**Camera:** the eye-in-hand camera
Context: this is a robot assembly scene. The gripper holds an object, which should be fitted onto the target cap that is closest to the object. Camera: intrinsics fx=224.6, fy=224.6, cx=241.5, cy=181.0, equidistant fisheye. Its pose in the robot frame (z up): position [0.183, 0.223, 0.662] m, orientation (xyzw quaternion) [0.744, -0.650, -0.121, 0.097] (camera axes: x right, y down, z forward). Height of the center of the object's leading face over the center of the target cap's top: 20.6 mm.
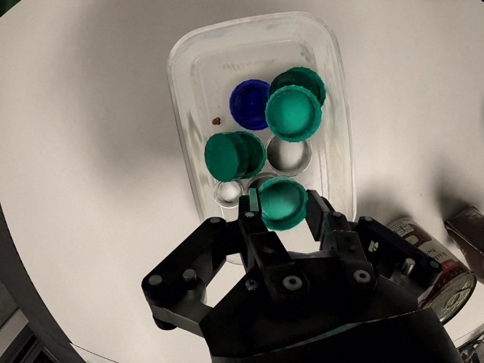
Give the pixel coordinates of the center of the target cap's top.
(267, 197)
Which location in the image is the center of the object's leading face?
(280, 200)
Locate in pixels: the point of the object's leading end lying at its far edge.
(284, 222)
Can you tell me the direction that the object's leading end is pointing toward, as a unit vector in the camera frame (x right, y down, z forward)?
[0.01, -0.34, 0.94]
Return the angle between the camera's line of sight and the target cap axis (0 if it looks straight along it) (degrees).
22
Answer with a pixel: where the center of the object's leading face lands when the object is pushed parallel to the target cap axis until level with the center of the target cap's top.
(277, 191)
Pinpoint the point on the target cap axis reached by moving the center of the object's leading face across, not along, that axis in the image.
(268, 207)
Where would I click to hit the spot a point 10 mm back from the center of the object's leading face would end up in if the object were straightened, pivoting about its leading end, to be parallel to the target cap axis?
(281, 205)
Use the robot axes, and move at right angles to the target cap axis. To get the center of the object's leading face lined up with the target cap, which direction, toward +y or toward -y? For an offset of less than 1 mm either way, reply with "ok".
+y
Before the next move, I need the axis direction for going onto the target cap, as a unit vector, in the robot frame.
[0.00, 0.00, -1.00]
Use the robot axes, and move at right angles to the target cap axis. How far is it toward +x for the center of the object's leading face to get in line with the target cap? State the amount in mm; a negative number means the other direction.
-7
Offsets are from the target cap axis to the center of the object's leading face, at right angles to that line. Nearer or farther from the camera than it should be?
nearer
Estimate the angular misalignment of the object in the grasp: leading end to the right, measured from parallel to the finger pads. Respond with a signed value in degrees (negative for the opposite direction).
0
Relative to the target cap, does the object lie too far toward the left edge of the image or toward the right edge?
It lies too far toward the right edge.
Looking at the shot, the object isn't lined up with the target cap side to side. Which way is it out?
Right
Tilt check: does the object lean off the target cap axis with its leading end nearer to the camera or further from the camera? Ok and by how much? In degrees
3° nearer
